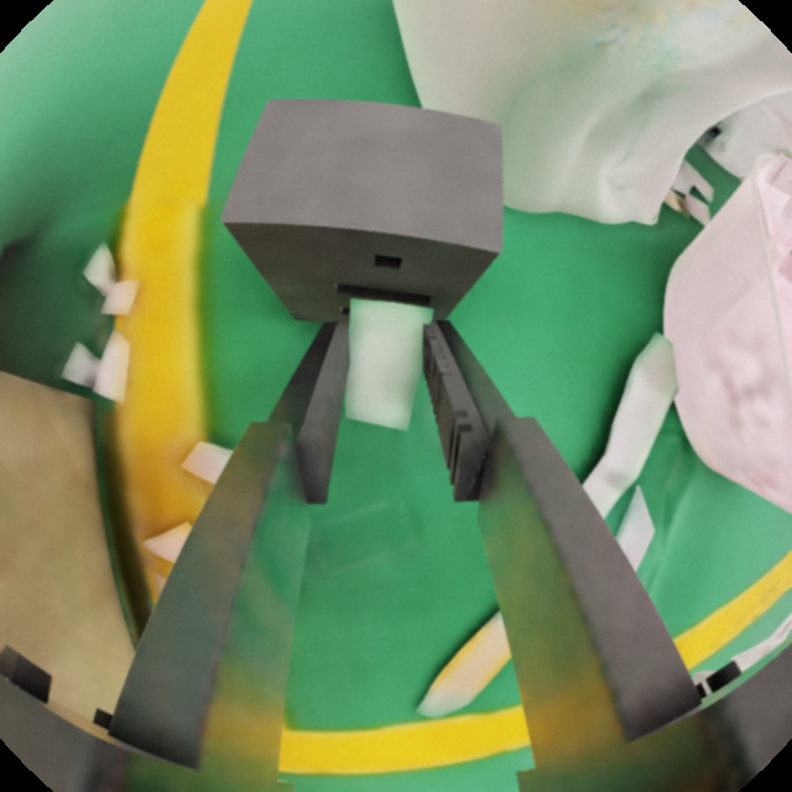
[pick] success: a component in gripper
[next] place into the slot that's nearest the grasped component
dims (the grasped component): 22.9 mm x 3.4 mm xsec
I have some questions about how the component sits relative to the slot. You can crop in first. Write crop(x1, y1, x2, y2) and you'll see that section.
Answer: crop(320, 240, 530, 450)
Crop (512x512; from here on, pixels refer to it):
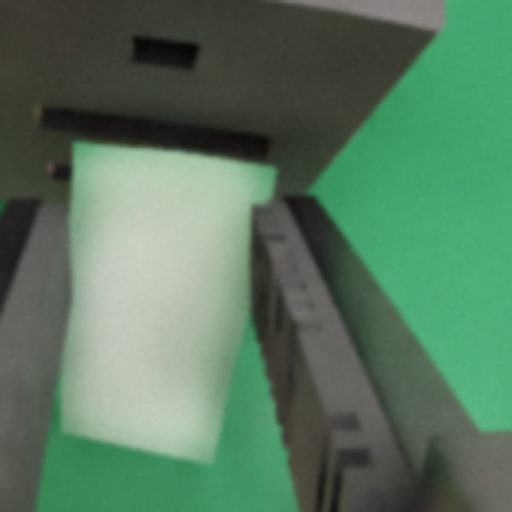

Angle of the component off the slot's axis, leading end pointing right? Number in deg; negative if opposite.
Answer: 1

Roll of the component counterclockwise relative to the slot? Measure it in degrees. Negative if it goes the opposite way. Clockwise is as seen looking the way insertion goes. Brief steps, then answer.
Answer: Across its leading end, its midline runs from [76, 140] to [277, 166]
Matched to the slot, that would run from [75, 138] to [276, 167]
So it's rolled about 7° counterclockwise
Answer: 7

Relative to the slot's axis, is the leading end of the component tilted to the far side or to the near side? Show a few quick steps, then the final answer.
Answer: If it were straight, the component would be seen about 72° from end-on
It's seen about 84° from end-on
Its back end leans 84 - 72 = 12° to the far side, so its leading end points to the near side
Answer: Near side

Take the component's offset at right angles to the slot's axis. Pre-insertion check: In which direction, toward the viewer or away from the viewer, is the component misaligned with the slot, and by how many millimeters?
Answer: Toward the viewer, 4.8 mm

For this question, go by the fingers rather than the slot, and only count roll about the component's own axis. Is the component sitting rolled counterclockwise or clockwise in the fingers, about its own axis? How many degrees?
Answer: 7° counterclockwise
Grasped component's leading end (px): [176, 152]
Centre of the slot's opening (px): [153, 132]
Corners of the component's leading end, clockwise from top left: [74, 138], [277, 165], [277, 168], [79, 141]
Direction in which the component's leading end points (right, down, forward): [0.14, -0.98, -0.15]
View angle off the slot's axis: 71°
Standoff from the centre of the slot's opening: 3.8 mm
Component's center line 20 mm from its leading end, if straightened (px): [153, 326]
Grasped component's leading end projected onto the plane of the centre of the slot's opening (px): [180, 121]
